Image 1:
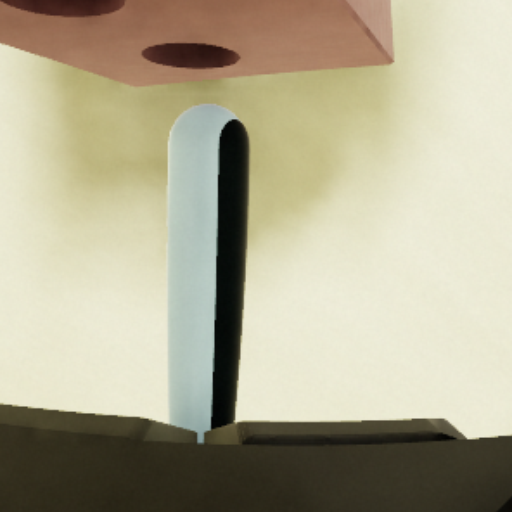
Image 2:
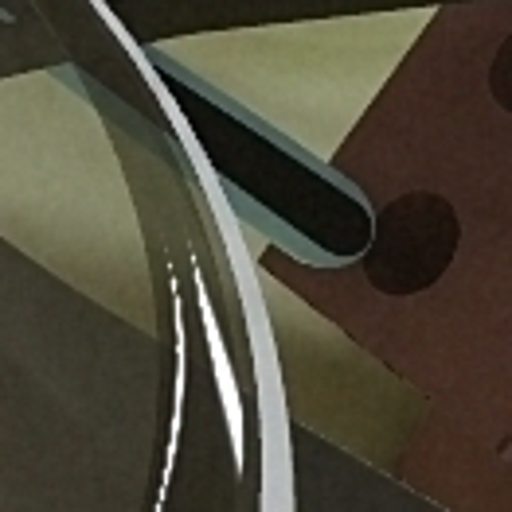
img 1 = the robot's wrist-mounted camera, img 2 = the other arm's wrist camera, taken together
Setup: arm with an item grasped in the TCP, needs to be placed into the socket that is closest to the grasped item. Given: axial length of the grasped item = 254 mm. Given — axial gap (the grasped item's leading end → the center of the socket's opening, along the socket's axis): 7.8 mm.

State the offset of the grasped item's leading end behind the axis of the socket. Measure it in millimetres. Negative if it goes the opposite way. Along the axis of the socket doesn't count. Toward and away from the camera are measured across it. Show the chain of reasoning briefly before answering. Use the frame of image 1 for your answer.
Image 1: leading end at (209, 105), socket at (191, 56)
Image 2: leading end at (355, 243), socket at (409, 243)
Let g be the gap along the axis, d the offset away from image 1's camera, and s the offset to the right in image 1
s ≈ 3.3 mm
In image 1 it looks 8.3 mm out along the axis: 0.97 g + 0.26 d = 8.3
In image 2 it looks 4.3 mm across the axis (down is positive): 0.86 d + 0.51 s = 4.3
Solving: g = 7.7 mm, d = 3.0 mm
Answer: 3.0
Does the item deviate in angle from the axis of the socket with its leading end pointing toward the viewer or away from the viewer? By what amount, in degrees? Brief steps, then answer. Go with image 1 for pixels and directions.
If it were straight, the item would be seen about 80° from end-on
It's seen about 75° from end-on
Its back end leans 80 - 75 = 5° toward the viewer, so its leading end points away from the viewer
Answer: Away, 5°
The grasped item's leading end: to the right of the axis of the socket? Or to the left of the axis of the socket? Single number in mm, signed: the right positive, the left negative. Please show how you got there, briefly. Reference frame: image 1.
Leading end at (209, 105), socket at (191, 56)
Gap along the axis ≈ 7.8 mm
Pushed straight in, it lands at (210, 61)
Its miss has a component of 19.1 px to the right
Scale that way ≈ 5.82 px/mm
Offset = 19.1 / 5.82 = 3.3 mm
Answer: 3.3
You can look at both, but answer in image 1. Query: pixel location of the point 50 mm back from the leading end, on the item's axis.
(197, 399)
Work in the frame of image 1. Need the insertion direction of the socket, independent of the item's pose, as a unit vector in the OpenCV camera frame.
[0.02, -1.00, 0.07]
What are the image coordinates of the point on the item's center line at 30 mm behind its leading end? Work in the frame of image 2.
(198, 131)
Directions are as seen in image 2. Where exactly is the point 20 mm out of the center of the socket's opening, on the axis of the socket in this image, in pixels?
(296, 175)
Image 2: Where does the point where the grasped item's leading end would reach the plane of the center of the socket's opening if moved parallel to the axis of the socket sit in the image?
(399, 269)
